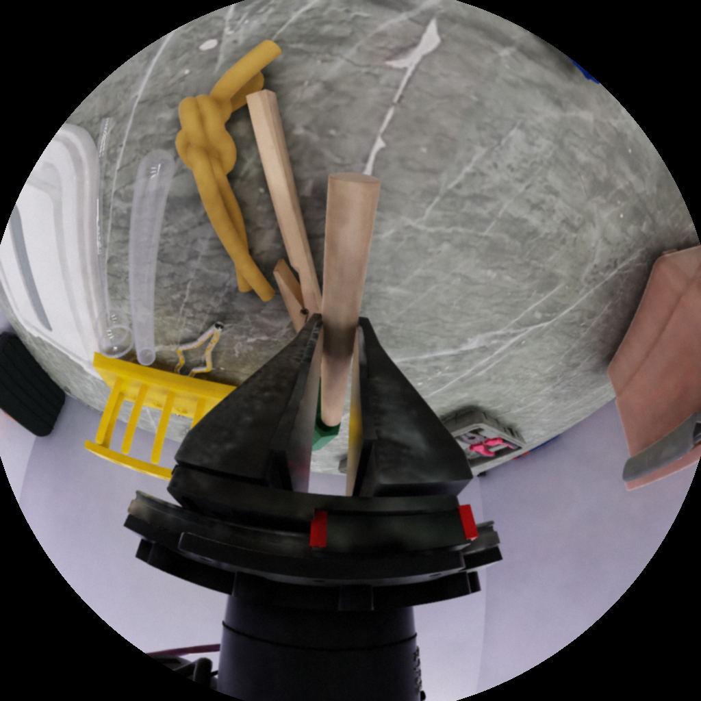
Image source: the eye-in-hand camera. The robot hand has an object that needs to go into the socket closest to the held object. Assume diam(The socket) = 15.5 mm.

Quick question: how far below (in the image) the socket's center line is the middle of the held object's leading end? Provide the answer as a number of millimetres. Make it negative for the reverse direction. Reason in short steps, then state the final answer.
Leading end at [331, 416], socket at [326, 421]
Gap along the axis ≈ 5.4 mm
Pushed straight in, it lands at [328, 419]
Its miss has a component of 2.5 px toward the top of the picture
Scale that way ≈ 1.26 px/mm
Offset = 2.5 / 1.26 = 2.0 mm
Final answer: -2.0
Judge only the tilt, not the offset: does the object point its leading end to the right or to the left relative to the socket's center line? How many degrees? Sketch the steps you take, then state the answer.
Leading end at [331, 416]
50 mm back along its center line: [334, 378]
If it were straight, that would be at [363, 382]
The difference has a component of 27.3 px to the left
At about 1.73 px/mm, that's 27.3 / 1.73 = 15.8 mm
Its tail end leans asin(15.8 / 50) = 18° that way, so its leading end points to the right
Final answer: Right, 18°
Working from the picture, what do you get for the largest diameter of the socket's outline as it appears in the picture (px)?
22 px
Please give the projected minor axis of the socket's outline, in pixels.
19 px
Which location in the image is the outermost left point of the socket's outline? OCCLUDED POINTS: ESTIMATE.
[315, 419]
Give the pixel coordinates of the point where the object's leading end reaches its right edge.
[341, 417]
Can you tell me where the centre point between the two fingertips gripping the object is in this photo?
[338, 342]
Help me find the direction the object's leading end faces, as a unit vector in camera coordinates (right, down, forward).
[-0.10, 0.64, 0.77]
